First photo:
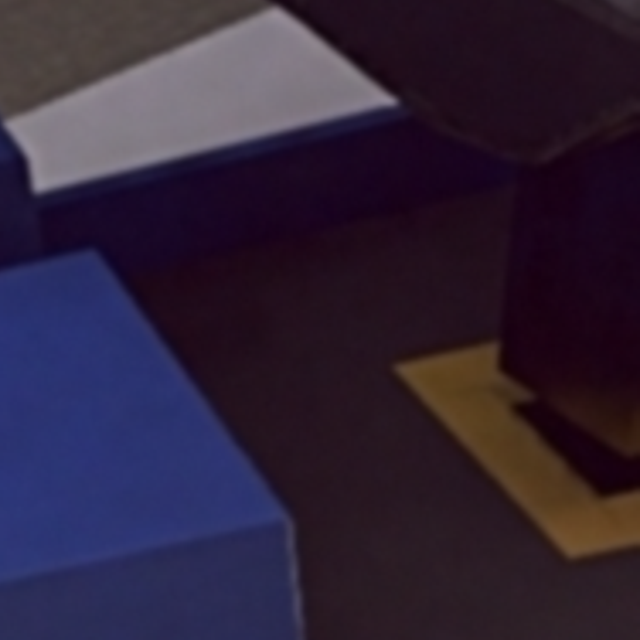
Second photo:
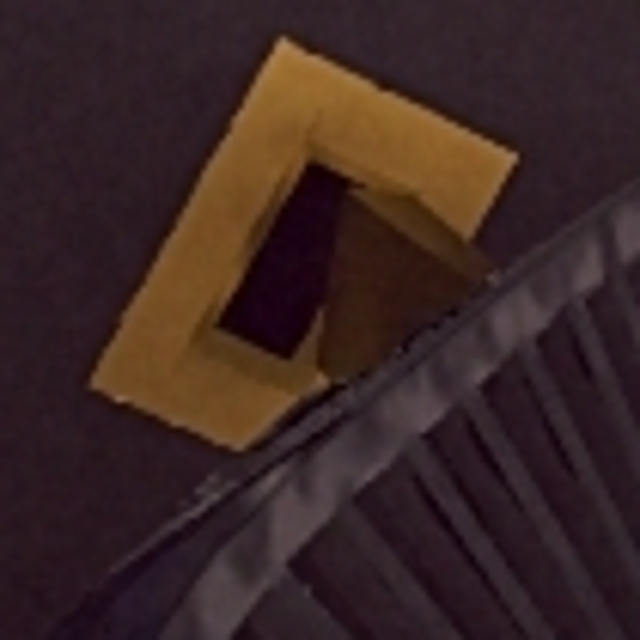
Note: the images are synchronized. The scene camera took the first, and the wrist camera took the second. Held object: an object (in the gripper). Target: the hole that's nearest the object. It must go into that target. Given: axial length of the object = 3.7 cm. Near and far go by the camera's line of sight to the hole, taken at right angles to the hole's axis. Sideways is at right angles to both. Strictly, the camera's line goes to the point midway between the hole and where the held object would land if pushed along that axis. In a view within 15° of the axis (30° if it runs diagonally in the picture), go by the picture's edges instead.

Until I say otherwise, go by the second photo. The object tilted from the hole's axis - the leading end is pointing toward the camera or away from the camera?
Away

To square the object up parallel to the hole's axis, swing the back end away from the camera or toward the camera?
Away

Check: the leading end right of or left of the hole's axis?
Right

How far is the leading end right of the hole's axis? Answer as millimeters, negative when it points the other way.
3.2

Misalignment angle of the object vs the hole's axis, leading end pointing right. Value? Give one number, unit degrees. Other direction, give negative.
-7

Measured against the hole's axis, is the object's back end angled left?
No

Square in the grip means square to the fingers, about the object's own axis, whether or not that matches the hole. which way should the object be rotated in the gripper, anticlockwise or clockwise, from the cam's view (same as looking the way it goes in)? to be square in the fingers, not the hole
clockwise

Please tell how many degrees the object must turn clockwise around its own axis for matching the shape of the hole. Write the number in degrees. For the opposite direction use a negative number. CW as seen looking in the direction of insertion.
18

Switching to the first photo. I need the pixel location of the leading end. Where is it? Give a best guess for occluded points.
[583, 400]

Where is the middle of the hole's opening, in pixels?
[592, 427]

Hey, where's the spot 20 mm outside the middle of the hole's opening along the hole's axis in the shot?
[588, 210]

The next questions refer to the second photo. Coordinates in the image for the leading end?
[363, 279]

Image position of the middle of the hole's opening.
[303, 270]

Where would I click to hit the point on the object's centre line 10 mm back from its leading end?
[408, 322]

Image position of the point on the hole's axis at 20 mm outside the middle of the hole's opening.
[361, 406]

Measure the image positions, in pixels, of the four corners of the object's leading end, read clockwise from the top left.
[343, 186], [411, 194], [381, 371], [314, 365]

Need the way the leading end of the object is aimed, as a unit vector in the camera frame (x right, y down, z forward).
[-0.25, -0.13, 0.96]

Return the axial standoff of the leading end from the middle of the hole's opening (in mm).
4.9

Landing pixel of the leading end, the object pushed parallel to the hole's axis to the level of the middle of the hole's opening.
[348, 250]

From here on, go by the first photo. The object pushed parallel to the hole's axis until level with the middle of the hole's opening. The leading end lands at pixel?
[584, 451]

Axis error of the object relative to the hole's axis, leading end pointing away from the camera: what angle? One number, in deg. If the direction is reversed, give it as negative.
8

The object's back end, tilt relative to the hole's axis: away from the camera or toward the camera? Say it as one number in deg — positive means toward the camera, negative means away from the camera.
8
